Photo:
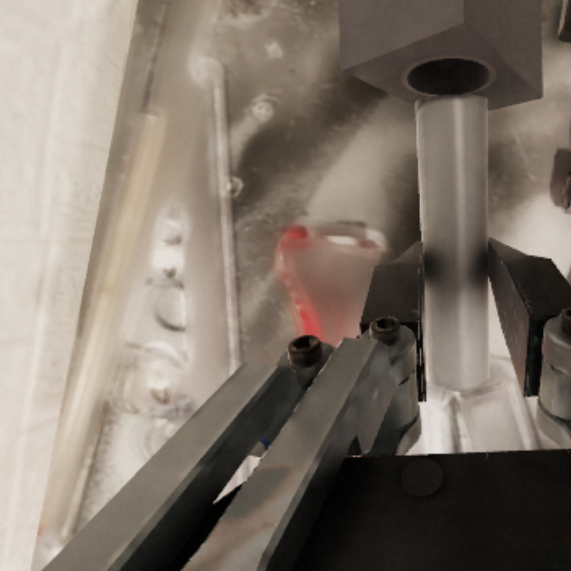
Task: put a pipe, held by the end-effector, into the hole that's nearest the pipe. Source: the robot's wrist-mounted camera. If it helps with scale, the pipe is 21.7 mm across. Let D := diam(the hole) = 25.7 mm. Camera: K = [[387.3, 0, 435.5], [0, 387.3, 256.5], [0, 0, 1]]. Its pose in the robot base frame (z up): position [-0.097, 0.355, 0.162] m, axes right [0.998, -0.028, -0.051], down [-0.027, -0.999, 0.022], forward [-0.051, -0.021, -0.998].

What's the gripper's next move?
Tilt the pipe's tail end 10.7 degrees to the near side, pivoting on its leading end. Move the pipe 0.19 cm to the far side. Then push it straight in.
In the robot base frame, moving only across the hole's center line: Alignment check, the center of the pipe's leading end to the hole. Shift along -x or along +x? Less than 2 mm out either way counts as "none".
none
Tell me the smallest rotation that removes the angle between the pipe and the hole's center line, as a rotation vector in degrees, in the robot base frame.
[-11, 0, 0]
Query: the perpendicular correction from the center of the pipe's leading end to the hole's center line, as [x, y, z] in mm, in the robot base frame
[-0.6, 0.0, -1.9]
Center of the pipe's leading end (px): (451, 101)
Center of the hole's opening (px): (448, 78)
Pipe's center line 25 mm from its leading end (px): (453, 184)
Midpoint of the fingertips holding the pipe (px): (454, 246)
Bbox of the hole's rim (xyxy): [407, 58, 490, 95]
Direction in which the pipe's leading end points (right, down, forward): [-0.04, -0.98, -0.21]
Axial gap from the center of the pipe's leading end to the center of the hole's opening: 0.77 cm
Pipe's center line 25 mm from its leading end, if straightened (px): (453, 183)
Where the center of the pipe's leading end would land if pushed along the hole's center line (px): (450, 76)
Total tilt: 10.7 degrees
